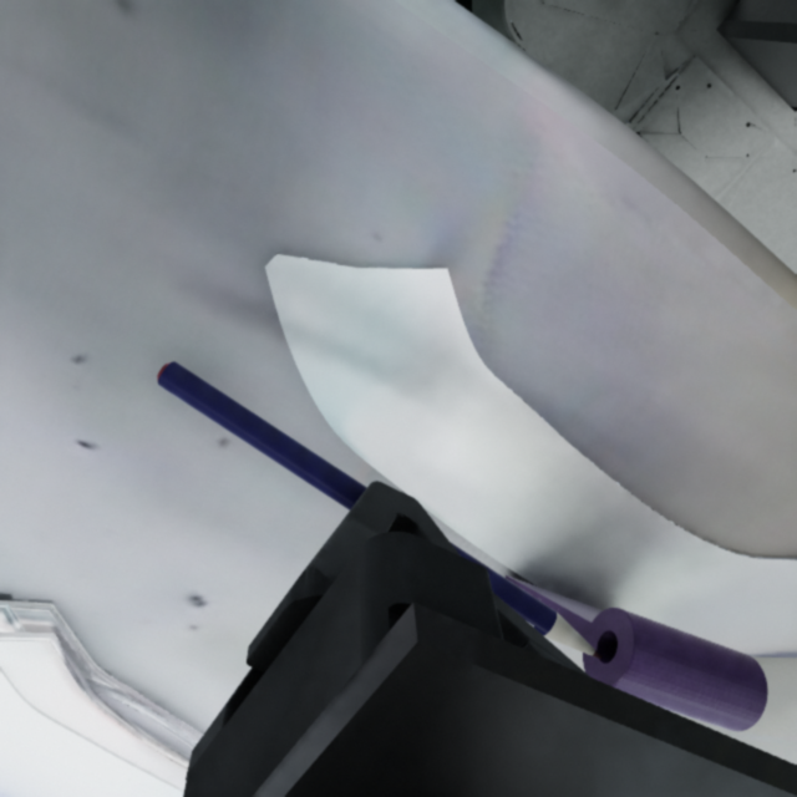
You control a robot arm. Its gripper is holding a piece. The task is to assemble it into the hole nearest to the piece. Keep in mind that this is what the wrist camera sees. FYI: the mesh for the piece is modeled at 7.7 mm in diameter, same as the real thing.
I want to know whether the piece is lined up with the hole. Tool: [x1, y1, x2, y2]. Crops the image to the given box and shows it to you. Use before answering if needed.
[480, 580, 630, 730]
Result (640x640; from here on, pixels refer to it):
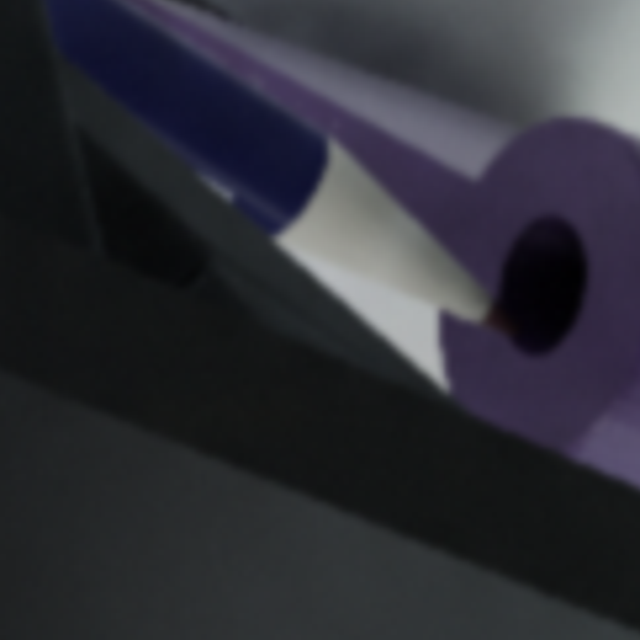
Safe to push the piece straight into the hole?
Not yet. Swing the piece's tail end 13.7 degrees toward the bottom of the picture and 8.9 degrees toward the viewer, pivoting on its leading end. Shift the piece 3.3 mm toward the top of the picture. Then push it straight in.
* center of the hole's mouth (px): (542, 284)
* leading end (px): (519, 333)
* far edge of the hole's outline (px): (501, 271)
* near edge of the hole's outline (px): (584, 298)
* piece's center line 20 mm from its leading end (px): (263, 164)
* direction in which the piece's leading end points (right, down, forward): [0.83, 0.55, 0.05]
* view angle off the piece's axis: 63.4 degrees
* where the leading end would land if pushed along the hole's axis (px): (525, 335)
